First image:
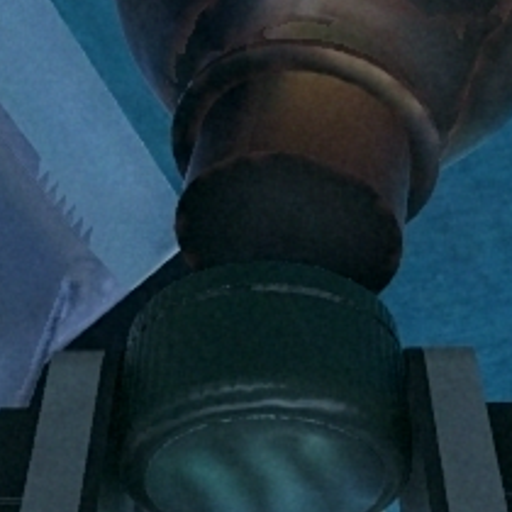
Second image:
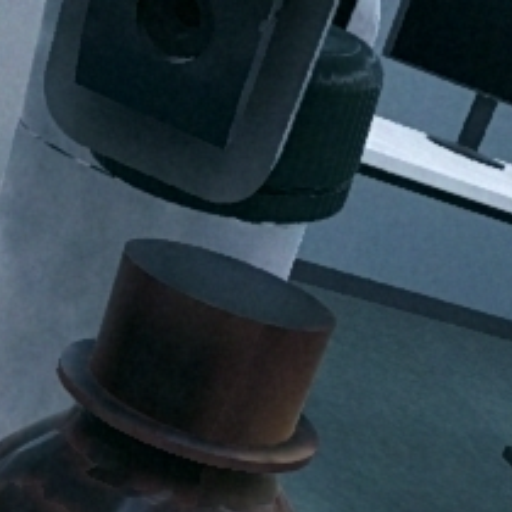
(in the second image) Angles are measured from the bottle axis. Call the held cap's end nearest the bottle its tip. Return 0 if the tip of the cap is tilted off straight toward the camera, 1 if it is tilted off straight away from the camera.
1

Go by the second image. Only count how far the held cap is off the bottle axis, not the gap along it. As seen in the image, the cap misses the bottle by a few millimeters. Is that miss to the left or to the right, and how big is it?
To the left, 5.3 mm

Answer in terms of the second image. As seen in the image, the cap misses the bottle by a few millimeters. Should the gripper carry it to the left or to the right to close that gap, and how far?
To the right, 5.3 mm

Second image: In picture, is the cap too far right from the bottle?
No

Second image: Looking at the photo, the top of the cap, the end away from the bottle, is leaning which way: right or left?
left

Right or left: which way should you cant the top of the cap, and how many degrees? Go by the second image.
Right, 6.6 degrees

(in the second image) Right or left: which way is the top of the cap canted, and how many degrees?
Left, 6.6 degrees

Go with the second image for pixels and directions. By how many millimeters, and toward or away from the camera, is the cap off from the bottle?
1.5 mm away from the camera.
